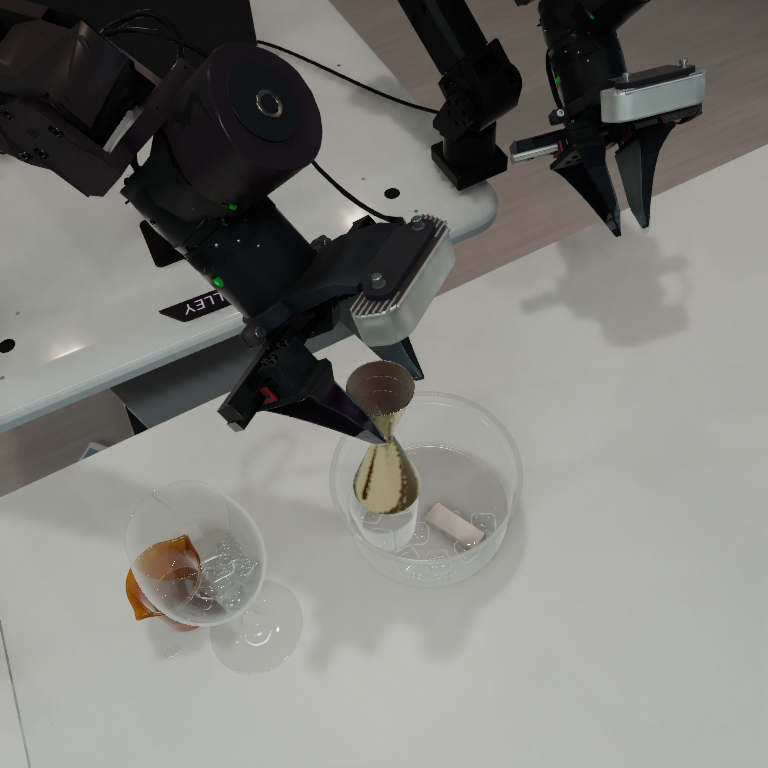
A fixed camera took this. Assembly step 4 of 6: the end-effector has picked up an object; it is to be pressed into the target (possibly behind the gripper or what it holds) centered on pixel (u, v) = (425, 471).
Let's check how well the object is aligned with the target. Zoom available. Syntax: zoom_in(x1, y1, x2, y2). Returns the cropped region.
zoom_in(230, 290, 650, 710)
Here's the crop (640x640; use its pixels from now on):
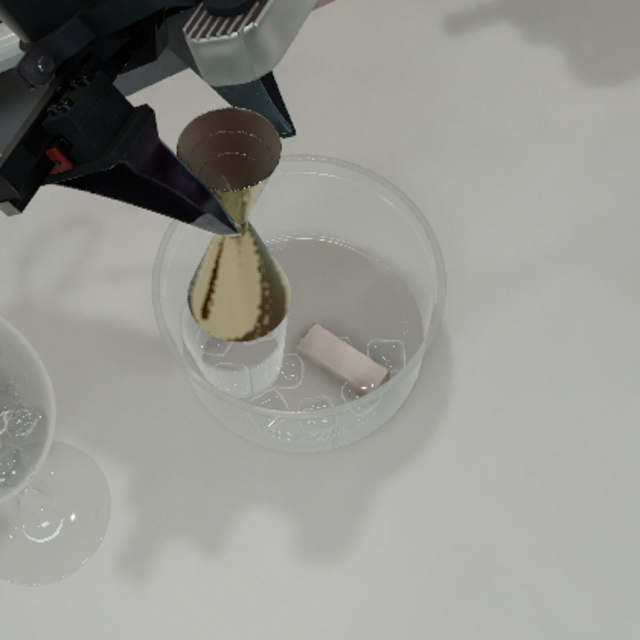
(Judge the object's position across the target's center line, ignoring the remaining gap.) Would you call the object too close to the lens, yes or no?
Yes
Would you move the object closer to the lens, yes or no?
No
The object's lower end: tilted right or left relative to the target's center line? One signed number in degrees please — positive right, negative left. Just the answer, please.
-3
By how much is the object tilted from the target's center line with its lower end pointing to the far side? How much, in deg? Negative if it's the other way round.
-3
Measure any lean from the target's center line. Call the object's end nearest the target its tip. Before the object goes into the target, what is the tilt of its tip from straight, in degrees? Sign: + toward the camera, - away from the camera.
+3°
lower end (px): (239, 295)
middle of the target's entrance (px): (297, 276)
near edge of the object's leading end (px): (244, 342)
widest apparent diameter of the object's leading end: 103 px
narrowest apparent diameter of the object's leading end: 91 px
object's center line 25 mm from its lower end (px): (237, 270)
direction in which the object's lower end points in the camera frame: [0.04, 0.60, 0.80]
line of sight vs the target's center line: 27°
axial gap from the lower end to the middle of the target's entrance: 1.08 cm
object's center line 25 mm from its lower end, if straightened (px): (235, 272)
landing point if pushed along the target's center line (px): (240, 304)
